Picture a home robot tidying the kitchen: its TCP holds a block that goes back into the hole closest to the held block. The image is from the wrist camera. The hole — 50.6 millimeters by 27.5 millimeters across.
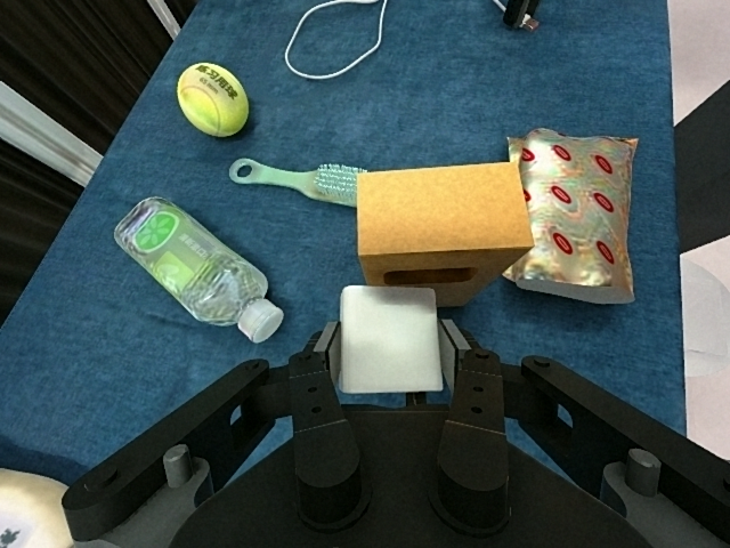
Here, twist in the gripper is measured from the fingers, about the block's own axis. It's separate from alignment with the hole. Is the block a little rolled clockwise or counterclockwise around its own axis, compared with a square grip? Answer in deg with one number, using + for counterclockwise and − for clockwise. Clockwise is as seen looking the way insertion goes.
-14
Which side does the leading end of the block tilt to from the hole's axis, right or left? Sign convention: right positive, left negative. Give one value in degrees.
+1
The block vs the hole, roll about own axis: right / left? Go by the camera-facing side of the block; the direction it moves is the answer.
Right
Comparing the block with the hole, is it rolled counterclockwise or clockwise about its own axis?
Clockwise
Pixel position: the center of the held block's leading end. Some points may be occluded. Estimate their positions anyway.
(386, 292)
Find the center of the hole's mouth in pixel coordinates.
(428, 277)
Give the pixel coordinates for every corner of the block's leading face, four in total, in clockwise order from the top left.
(344, 284), (438, 287), (420, 298), (339, 296)
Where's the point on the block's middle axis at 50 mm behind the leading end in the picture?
(389, 388)
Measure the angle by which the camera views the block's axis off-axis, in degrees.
76°
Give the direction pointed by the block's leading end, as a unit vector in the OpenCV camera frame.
[-0.01, -0.95, 0.30]
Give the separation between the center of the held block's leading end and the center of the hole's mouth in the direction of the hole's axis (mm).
8 mm
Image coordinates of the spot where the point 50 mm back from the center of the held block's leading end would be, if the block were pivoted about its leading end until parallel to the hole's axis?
(390, 388)
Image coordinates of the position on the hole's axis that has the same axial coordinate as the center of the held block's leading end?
(430, 290)
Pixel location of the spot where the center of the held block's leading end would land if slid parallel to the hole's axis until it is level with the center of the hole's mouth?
(385, 278)
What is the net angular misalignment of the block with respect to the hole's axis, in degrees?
1°
